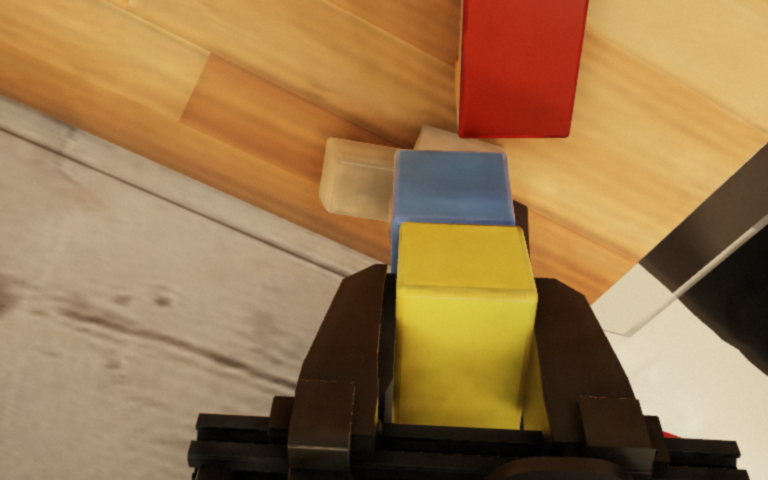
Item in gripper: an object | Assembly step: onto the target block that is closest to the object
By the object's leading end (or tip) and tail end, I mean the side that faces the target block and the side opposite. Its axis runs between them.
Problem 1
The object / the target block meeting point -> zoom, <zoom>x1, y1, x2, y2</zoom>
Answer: <zoom>290, 150, 610, 470</zoom>
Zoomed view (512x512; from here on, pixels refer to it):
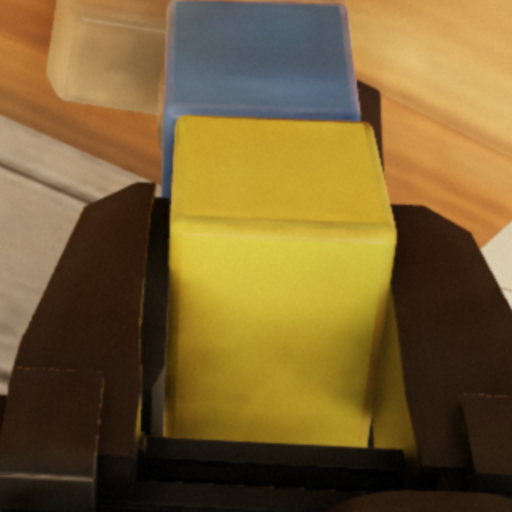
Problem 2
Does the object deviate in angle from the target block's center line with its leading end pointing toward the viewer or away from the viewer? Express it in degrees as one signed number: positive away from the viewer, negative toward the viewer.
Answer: +11
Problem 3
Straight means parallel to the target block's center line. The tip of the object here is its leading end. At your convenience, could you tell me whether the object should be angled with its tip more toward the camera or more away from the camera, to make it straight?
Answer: Toward
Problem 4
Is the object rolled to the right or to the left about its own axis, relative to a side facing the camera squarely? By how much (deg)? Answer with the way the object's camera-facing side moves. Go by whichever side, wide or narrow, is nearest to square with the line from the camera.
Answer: right, 6 deg
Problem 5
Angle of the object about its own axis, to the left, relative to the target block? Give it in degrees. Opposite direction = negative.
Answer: +1
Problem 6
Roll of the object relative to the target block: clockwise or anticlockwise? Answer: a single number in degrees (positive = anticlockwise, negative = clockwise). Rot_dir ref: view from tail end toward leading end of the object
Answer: +1
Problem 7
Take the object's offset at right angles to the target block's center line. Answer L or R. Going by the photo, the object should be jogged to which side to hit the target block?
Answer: L
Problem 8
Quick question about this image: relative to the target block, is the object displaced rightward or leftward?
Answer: It's displaced rightward.
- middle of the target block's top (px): (249, 259)
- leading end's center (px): (260, 283)
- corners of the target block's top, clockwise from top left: (164, 109), (365, 117), (319, 382), (153, 375)
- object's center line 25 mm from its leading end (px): (266, 393)
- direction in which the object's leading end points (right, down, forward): [0.04, -0.51, 0.86]
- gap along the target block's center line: 5.5 mm
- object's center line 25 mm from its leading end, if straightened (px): (266, 416)
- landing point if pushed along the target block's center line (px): (259, 258)
